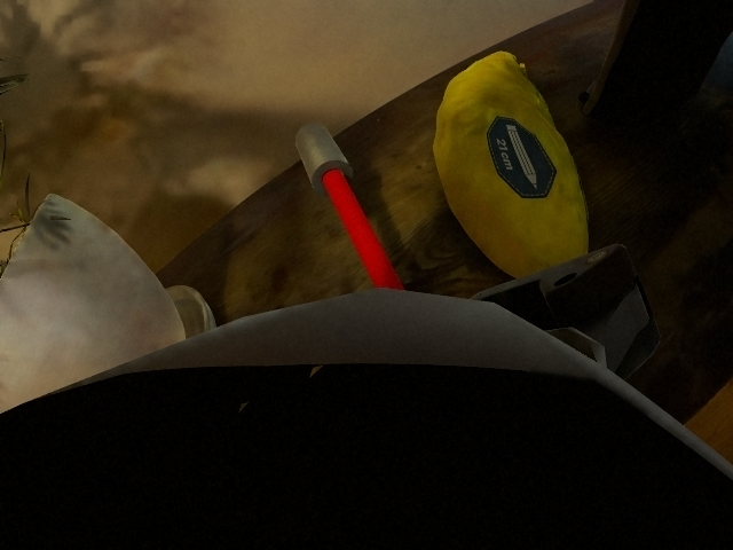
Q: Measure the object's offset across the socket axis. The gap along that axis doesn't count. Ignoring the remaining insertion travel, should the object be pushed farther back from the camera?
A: Yes.
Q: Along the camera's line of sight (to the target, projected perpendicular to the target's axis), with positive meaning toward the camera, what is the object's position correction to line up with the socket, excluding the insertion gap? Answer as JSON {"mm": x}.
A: {"mm": -4.6}
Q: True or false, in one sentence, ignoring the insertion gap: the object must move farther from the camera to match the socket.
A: True, it must move farther from the camera.
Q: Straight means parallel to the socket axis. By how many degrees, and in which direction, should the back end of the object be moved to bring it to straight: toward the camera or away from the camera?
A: 21°, toward the camera
